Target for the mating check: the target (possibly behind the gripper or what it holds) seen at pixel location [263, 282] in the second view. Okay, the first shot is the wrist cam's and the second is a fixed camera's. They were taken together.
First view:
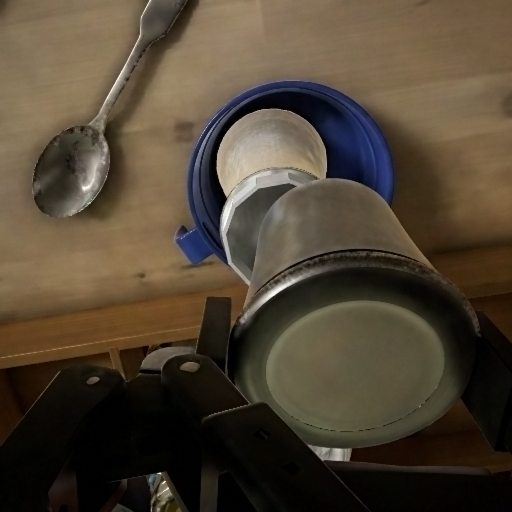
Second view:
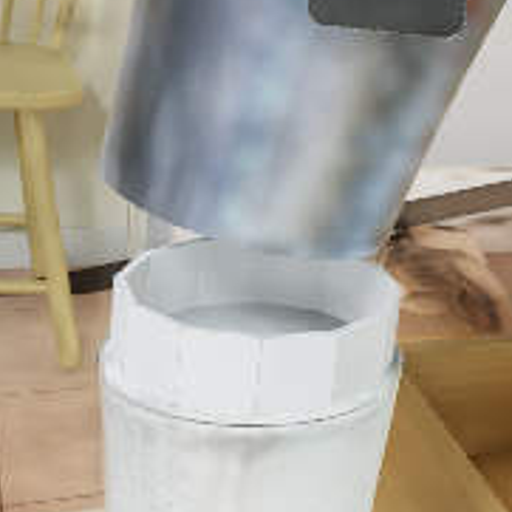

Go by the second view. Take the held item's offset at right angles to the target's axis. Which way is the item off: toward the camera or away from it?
Away from the camera, 14.7 mm.

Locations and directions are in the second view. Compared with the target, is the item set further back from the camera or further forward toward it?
Further back

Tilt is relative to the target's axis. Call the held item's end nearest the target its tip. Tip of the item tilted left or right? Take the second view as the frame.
Left

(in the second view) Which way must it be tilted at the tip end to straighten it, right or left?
right

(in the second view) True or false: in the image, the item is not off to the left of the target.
False

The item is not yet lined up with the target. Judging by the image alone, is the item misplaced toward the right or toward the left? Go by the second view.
Toward the left
